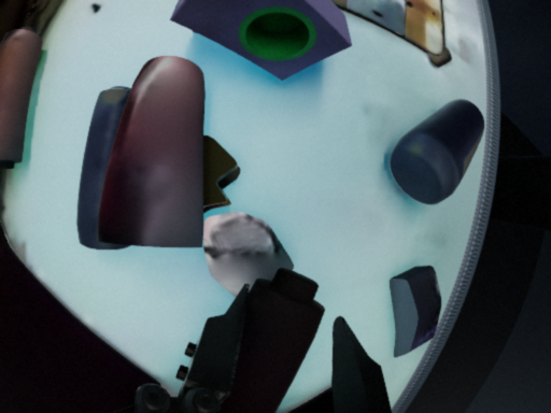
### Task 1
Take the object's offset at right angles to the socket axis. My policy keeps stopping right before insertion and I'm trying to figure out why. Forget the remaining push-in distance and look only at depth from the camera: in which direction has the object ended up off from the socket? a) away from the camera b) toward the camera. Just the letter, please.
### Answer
a

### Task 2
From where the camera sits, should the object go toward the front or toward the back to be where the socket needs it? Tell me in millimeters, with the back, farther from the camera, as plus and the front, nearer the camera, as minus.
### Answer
-3.5 mm

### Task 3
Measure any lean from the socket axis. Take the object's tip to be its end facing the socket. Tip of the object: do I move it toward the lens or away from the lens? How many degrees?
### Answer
Away from the lens, 3°

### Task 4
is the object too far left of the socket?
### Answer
no

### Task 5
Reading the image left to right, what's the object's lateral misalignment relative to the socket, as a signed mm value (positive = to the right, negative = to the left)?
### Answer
+11.0 mm

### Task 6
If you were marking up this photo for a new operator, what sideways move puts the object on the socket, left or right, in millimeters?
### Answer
Left, 11.0 mm

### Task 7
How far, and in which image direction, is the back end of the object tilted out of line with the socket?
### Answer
23° to the left
